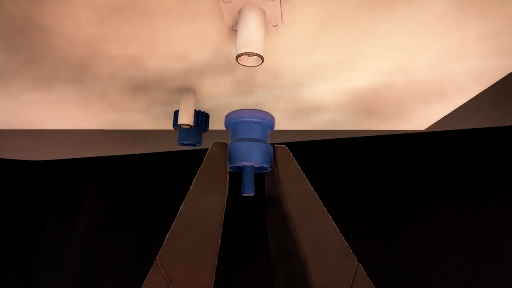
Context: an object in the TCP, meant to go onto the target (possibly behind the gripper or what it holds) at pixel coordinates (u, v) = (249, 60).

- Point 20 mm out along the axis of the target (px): [247, 127]
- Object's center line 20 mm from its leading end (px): [247, 188]
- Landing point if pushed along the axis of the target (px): [252, 63]

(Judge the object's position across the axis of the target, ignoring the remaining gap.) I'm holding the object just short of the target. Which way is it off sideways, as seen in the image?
Right.

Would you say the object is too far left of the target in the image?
No
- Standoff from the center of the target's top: 16.7 mm
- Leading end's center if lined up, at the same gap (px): [247, 115]
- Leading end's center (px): [250, 117]
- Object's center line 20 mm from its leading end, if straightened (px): [247, 188]

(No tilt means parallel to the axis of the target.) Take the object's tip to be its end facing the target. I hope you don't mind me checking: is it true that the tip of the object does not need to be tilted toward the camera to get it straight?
No

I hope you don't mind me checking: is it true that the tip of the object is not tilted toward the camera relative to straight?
Yes

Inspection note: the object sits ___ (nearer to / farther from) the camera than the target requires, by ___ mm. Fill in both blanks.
Farther from, 1.7 mm

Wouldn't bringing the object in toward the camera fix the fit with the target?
Yes
